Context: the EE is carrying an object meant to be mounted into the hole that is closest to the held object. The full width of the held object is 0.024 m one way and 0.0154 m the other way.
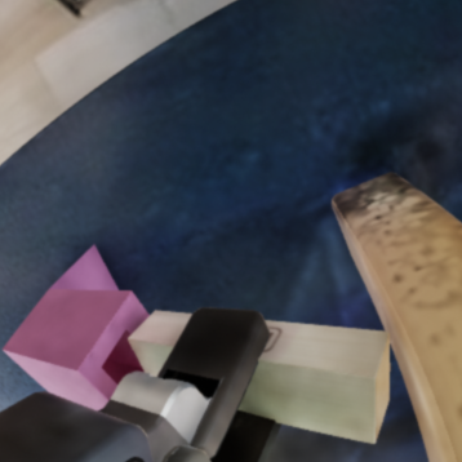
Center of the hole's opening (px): (133, 369)
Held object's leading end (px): (154, 351)
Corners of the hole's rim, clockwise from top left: (126, 328), (160, 371), (139, 407), (101, 367)
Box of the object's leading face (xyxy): [126, 309, 179, 391]
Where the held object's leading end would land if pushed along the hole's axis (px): (141, 349)
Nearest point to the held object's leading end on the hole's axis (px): (145, 372)
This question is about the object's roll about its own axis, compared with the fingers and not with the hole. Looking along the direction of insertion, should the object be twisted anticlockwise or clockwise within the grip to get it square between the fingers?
anticlockwise
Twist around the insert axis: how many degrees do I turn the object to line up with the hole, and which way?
12°, counterclockwise
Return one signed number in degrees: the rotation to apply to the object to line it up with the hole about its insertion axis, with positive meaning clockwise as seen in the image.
-12
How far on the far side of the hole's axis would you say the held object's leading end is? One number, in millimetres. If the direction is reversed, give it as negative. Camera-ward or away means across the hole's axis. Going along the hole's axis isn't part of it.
+2.6
